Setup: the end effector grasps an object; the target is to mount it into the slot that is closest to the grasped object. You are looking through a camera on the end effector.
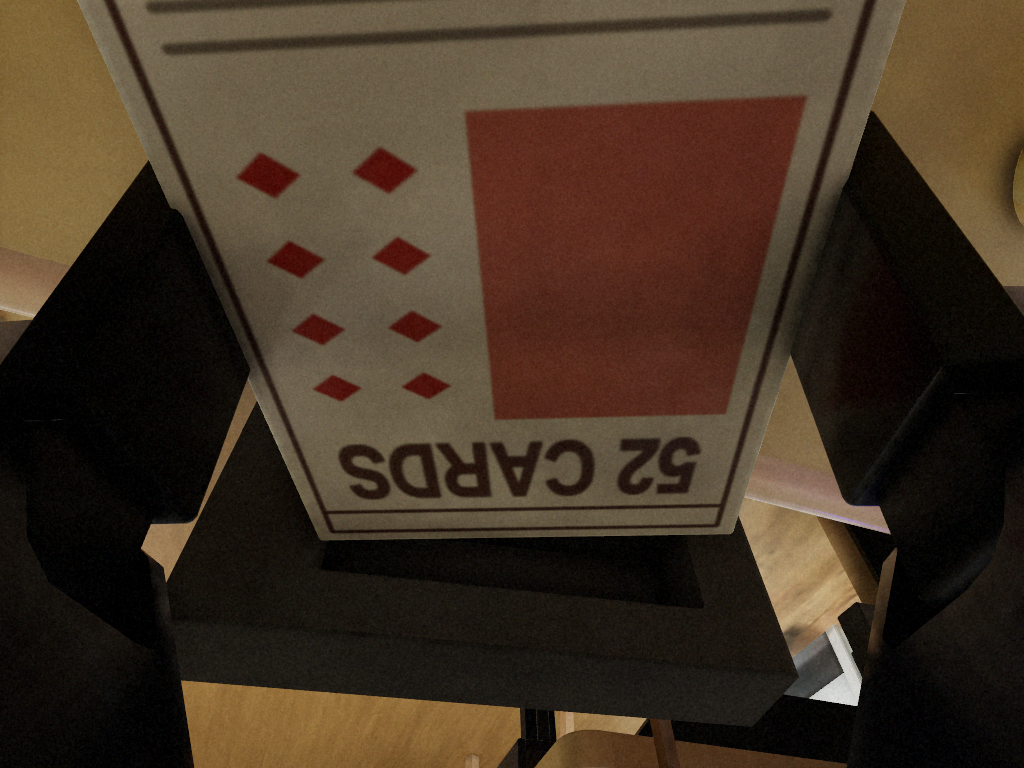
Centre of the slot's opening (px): [513, 542]
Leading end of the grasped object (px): [523, 493]
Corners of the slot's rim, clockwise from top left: [332, 478], [681, 521], [705, 609], [305, 568]
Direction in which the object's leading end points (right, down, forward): [0.05, 0.74, 0.67]
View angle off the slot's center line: 39°
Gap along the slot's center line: 9.9 mm
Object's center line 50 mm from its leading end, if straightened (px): [605, 211]
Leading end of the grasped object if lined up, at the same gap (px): [524, 504]
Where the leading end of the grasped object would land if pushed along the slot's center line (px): [512, 530]
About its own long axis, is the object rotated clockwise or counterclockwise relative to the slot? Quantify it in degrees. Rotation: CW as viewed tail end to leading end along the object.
Clockwise, 1°
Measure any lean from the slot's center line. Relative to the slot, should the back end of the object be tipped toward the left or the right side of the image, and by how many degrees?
Toward the right side, 12 degrees
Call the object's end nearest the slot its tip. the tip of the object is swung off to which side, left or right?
right
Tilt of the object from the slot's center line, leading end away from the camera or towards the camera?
Away
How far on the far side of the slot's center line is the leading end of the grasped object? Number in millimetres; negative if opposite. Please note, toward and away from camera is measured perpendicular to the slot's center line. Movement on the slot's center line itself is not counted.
2.4
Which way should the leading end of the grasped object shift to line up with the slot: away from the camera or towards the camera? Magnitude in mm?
Towards, 2.4 mm
